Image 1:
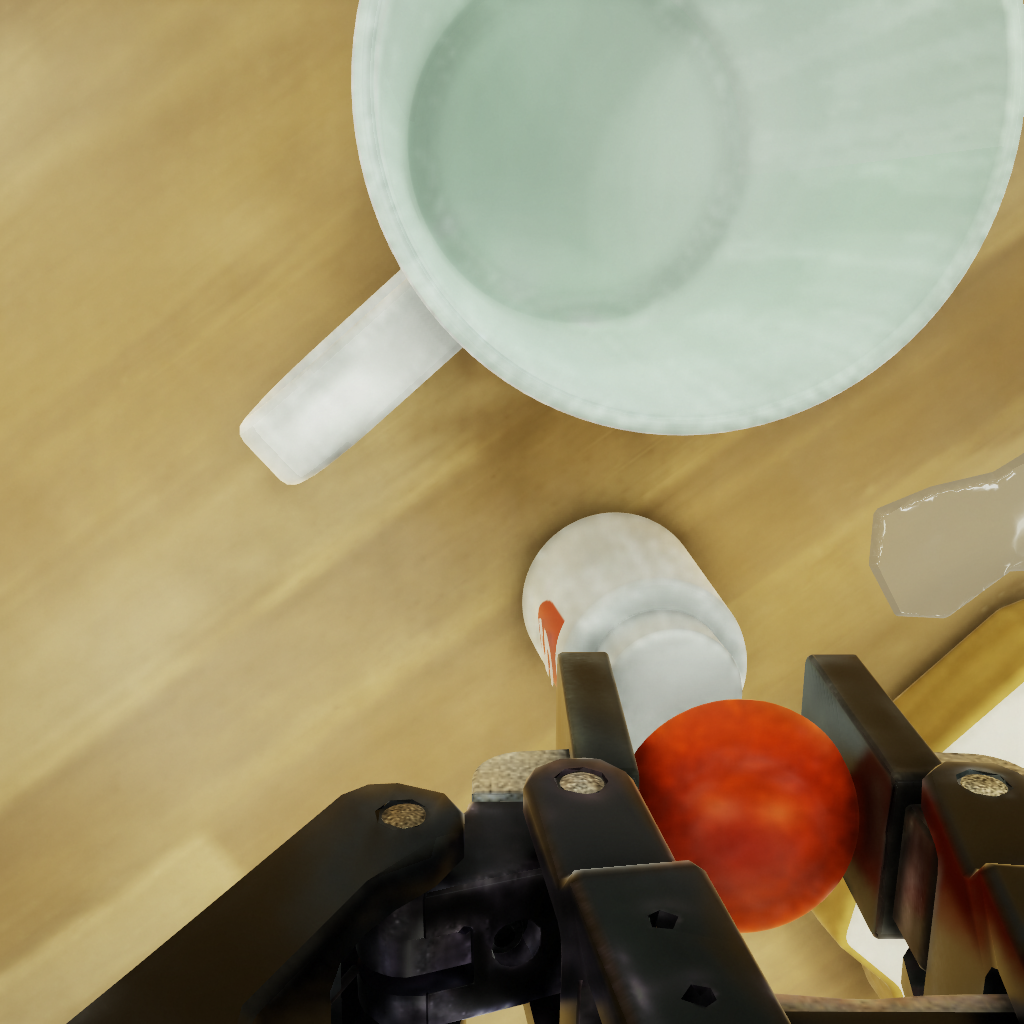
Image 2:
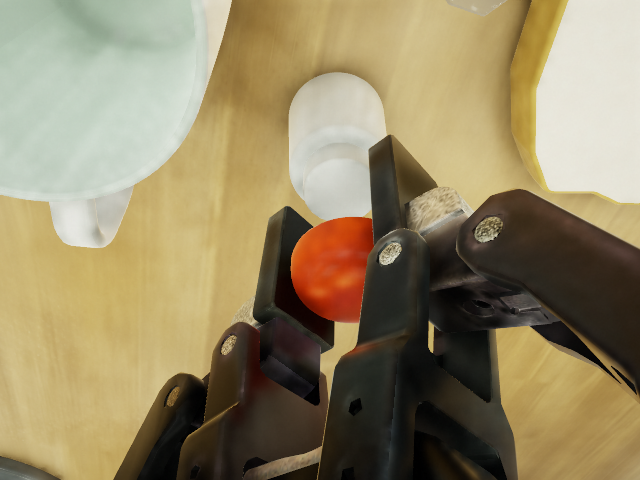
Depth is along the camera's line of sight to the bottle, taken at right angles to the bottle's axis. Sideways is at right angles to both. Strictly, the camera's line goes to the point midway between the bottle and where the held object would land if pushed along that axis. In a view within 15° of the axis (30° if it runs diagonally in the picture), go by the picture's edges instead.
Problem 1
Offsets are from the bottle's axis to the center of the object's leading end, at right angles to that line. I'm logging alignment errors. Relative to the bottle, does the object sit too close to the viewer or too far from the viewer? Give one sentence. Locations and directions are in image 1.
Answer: It sits too far from the viewer.
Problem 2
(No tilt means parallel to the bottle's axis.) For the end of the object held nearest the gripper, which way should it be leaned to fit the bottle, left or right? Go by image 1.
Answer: right
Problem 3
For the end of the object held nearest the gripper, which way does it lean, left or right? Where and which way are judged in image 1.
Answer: left
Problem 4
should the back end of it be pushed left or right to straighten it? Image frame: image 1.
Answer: right
